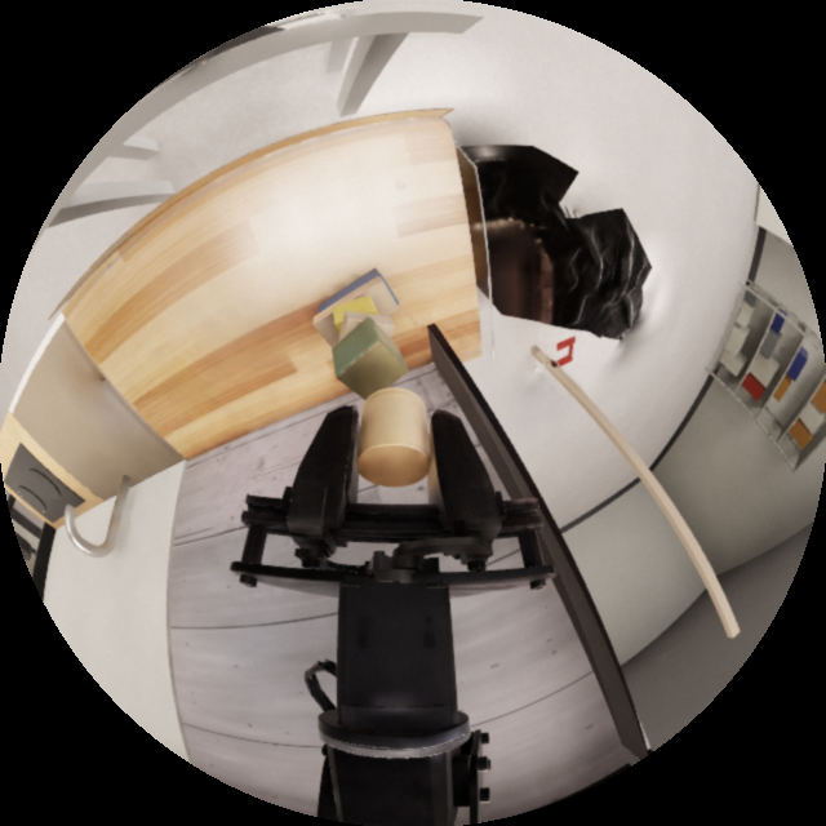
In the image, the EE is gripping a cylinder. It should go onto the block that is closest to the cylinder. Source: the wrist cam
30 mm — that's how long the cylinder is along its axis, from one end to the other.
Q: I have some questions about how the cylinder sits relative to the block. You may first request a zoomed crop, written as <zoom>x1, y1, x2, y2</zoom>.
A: <zoom>280, 280, 480, 480</zoom>
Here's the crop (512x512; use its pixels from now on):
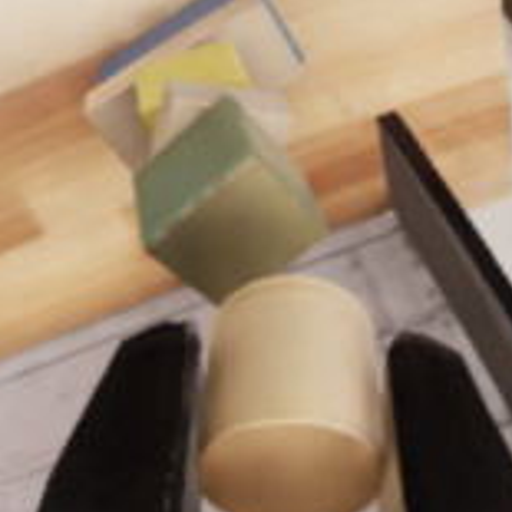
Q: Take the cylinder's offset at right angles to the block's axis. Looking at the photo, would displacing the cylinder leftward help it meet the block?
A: Yes
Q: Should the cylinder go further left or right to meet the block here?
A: left
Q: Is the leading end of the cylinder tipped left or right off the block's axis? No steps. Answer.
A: Right
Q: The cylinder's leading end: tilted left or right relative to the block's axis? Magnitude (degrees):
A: Right, 15.2°
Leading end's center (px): (292, 335)
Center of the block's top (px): (239, 240)
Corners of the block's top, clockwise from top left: (139, 250), (254, 152), (334, 232), (227, 317)
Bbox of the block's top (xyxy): [139, 152, 334, 317]
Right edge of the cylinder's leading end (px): (372, 322)
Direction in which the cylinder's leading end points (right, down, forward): [-0.03, -0.70, 0.71]
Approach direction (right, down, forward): [-0.30, -0.67, 0.69]
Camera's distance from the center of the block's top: 15.0 cm
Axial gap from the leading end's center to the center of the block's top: 31 mm
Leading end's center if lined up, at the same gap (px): (274, 342)
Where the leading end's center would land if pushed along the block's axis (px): (255, 235)
